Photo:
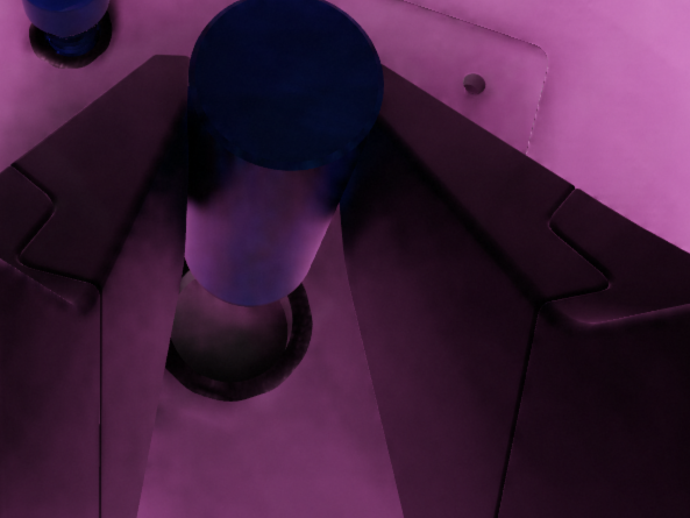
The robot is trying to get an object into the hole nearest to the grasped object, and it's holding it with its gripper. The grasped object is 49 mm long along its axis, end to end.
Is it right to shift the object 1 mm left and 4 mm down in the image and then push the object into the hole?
Yes. It's already straight, so go ahead.
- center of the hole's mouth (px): (230, 316)
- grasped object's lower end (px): (248, 240)
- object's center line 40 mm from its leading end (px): (276, 117)
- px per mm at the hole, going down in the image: 7.5
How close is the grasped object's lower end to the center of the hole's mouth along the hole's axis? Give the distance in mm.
Unclear when looking along the axis: probably 17 to 34 mm. A side view would settle it.
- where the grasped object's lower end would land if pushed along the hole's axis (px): (239, 284)
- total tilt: 1°
